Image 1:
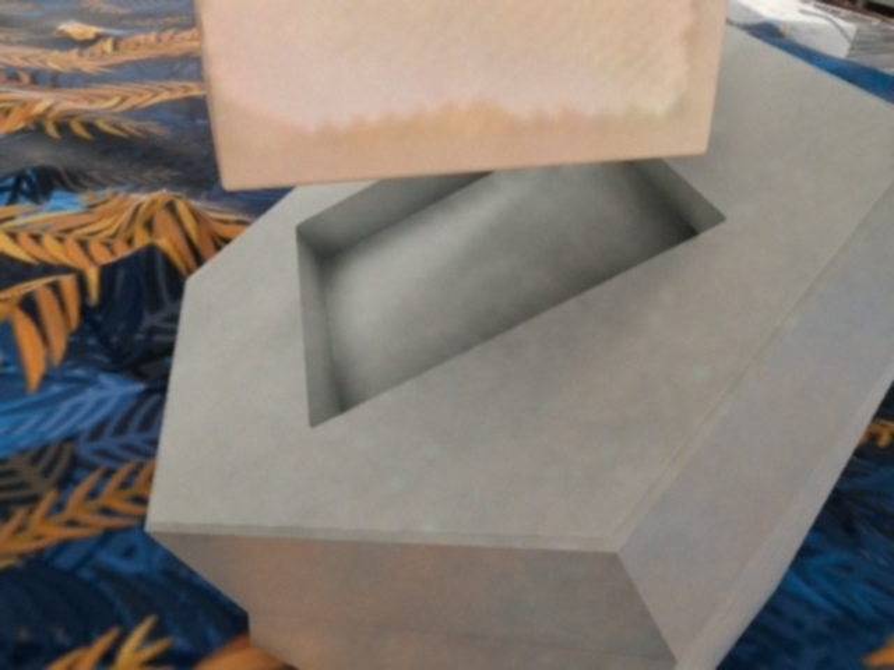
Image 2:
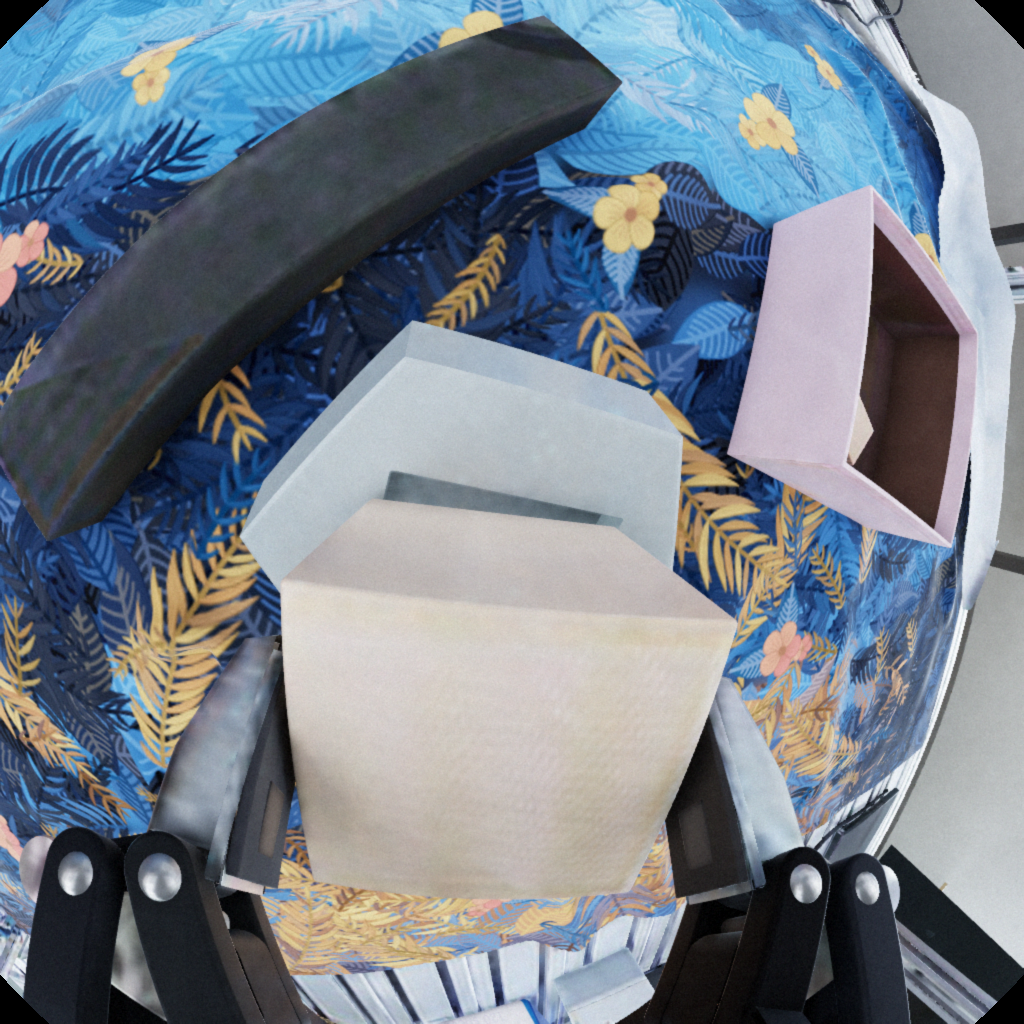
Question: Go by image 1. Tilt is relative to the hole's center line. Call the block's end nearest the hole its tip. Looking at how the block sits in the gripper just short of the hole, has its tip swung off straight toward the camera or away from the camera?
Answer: Its tip has swung 11.0° toward the camera.

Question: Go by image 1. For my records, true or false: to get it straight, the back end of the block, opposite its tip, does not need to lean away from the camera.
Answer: True

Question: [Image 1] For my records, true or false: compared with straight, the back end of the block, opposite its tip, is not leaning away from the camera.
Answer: False

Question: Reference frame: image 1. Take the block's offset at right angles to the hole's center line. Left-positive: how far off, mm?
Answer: -1 mm

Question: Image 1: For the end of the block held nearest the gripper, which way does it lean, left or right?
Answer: right

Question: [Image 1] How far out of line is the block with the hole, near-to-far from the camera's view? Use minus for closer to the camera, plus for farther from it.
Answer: +1 mm

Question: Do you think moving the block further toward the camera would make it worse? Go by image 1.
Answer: No
